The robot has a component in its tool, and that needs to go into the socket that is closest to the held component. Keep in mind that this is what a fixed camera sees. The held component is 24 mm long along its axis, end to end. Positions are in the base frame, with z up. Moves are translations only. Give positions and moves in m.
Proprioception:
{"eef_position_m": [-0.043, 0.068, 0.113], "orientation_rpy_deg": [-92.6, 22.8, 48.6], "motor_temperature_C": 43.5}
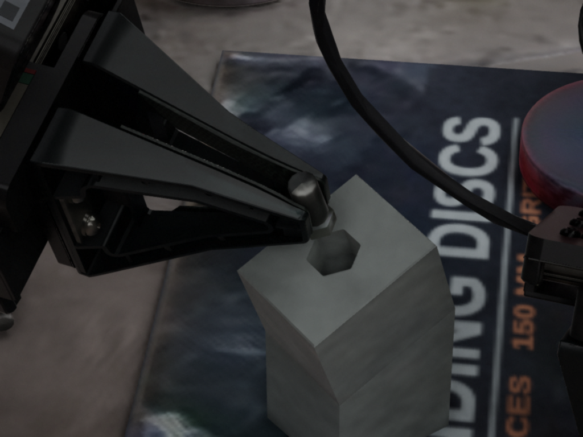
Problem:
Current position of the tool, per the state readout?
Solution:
[-0.043, 0.068, 0.113]
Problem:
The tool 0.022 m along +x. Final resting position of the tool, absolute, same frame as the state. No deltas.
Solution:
[-0.021, 0.068, 0.113]
